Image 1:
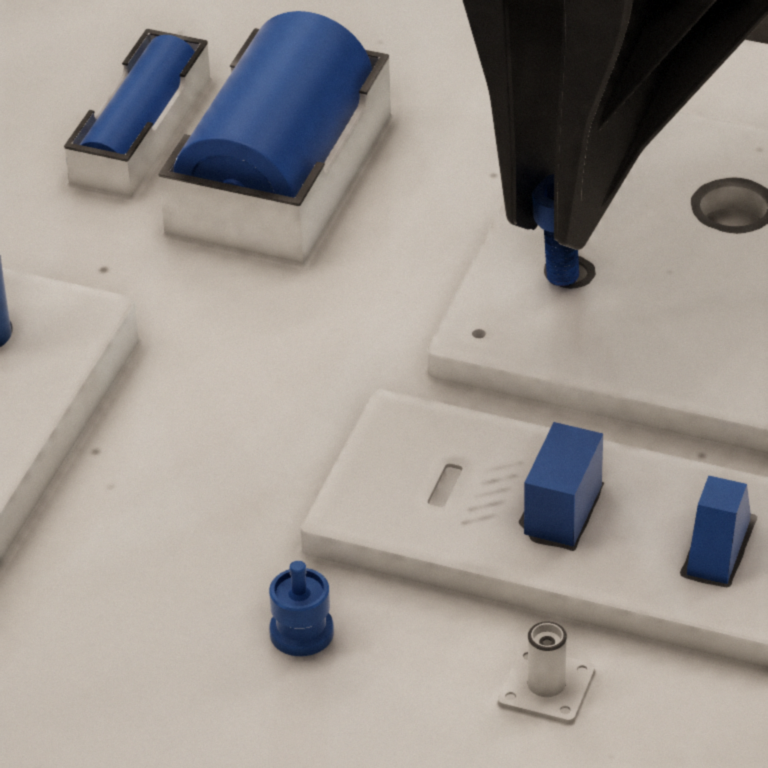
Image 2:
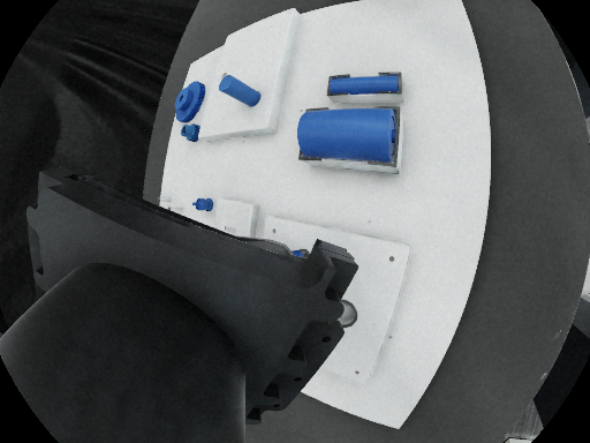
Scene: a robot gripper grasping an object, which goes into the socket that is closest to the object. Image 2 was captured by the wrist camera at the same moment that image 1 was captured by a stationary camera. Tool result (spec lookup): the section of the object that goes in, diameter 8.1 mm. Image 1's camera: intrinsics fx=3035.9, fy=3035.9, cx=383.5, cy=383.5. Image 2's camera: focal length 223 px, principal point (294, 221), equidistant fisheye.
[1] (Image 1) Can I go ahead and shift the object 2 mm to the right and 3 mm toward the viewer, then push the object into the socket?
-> Not yet. That move goes the wrong way. Tilt the object's rear end 3.2° to the right and 4.0° away from the viewer, pivoting on its leading end. Move the object 2 mm to the right and 3 mm away from the viewer. Then push it straight in.
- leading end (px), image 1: (563, 276)
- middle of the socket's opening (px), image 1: (569, 271)
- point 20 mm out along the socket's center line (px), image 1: (570, 208)
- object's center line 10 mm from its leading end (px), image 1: (561, 247)
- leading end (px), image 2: (298, 255)
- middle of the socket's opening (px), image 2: (303, 257)
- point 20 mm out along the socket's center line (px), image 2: (287, 261)
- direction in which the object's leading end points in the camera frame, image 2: [0.59, 0.05, 0.81]
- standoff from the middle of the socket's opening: 1 mm
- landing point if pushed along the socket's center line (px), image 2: (299, 255)
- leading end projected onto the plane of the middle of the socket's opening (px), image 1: (563, 279)
